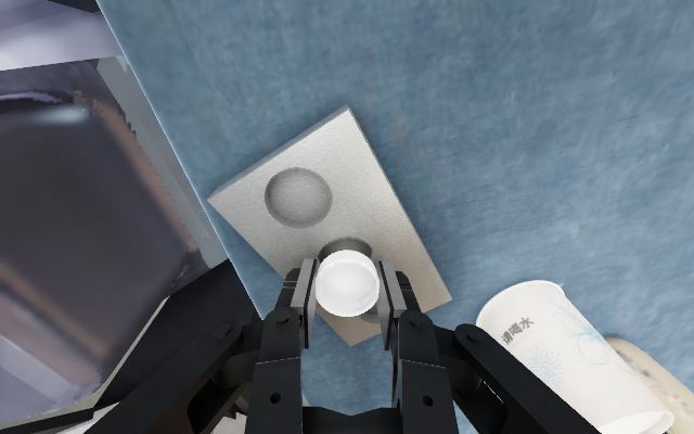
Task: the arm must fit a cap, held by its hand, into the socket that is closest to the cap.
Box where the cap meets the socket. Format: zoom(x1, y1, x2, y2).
zoom(250, 200, 370, 320)
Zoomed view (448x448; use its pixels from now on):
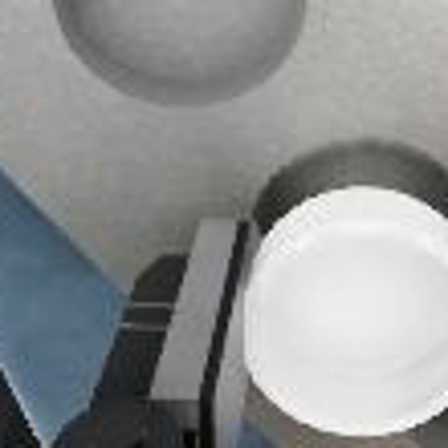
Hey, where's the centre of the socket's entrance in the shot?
[358, 228]
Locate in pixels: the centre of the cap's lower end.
[362, 281]
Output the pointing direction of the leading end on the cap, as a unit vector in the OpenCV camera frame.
[-0.01, -0.30, 0.95]
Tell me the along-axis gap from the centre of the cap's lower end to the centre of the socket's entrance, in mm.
12.2
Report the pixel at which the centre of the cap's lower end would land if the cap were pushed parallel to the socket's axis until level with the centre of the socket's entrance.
[355, 228]
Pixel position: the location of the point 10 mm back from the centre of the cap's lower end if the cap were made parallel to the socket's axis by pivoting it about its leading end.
[369, 331]
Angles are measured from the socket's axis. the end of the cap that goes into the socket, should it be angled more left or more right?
left
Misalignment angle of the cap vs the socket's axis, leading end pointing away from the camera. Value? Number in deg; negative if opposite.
11
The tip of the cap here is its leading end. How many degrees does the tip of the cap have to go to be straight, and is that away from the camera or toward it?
11°, toward the camera
